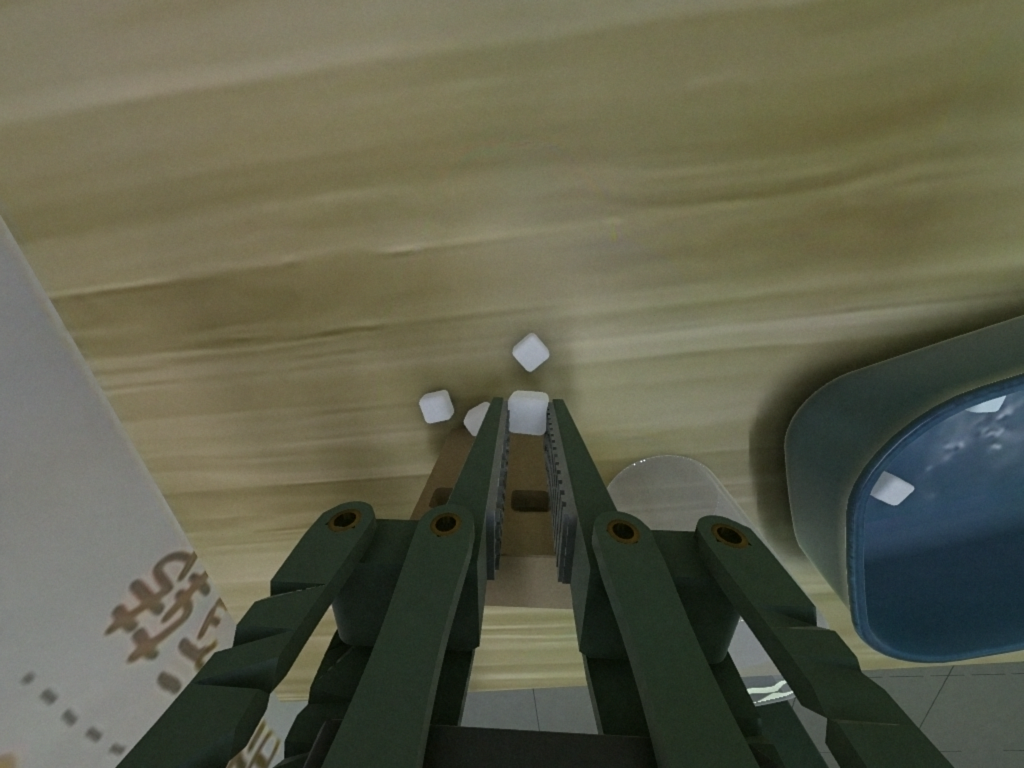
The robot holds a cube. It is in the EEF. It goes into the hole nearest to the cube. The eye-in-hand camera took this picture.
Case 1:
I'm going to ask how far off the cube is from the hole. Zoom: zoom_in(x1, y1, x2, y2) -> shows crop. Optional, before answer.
zoom_in(400, 360, 610, 570)
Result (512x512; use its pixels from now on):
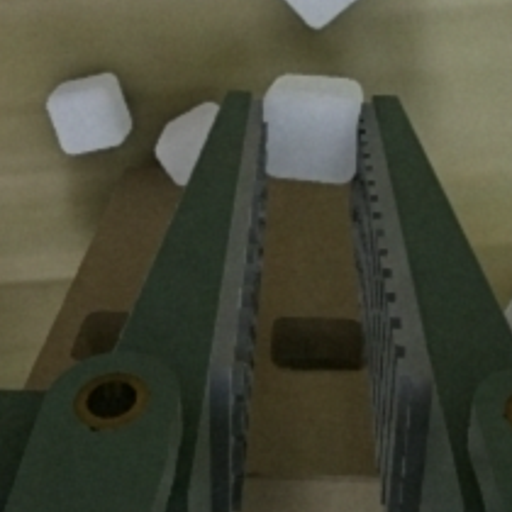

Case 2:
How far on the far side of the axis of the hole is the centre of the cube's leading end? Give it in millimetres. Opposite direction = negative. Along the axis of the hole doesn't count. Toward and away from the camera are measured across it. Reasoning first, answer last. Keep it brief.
Leading end at (311, 170), hole at (318, 342)
Gap along the axis ≈ 31.7 mm
Pushed straight in, it lands at (307, 317)
Its miss has a component of 24.8 px away from the camera
Scale that way ≈ 3.57 px/mm
Offset = 24.8 / 3.57 = 6.9 mm
Answer: 6.9

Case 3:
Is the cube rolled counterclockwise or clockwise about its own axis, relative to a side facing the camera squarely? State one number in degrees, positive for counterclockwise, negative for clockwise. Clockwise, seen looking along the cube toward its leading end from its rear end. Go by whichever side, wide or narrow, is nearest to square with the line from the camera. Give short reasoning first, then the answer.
Across its leading end, its midline runs from (268, 166) to (355, 174)
Square to the camera, that would run from (267, 168) to (355, 172)
So it's rolled about 8° clockwise
Answer: -8

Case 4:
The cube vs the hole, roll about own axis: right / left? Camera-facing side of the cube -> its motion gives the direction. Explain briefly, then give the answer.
Across its leading end, its midline runs from (268, 166) to (355, 174)
Matched to the hole, that would run from (267, 168) to (355, 171)
So it's rolled about 9° left
Answer: left

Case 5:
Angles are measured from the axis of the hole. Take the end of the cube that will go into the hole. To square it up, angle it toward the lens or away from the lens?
Away from the lens

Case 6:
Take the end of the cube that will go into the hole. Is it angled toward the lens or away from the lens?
Toward the lens

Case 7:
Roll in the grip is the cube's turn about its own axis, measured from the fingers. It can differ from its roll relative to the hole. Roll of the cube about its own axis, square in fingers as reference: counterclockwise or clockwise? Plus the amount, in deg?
clockwise, 9°

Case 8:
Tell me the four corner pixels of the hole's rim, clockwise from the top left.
(272, 316), (363, 319), (368, 371), (269, 368)

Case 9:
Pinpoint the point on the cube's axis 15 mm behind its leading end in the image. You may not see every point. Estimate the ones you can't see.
(314, 90)

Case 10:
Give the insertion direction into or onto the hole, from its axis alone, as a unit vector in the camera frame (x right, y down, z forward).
[-0.01, 0.94, 0.34]

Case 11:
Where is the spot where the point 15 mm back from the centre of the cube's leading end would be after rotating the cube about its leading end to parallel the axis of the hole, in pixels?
(313, 92)
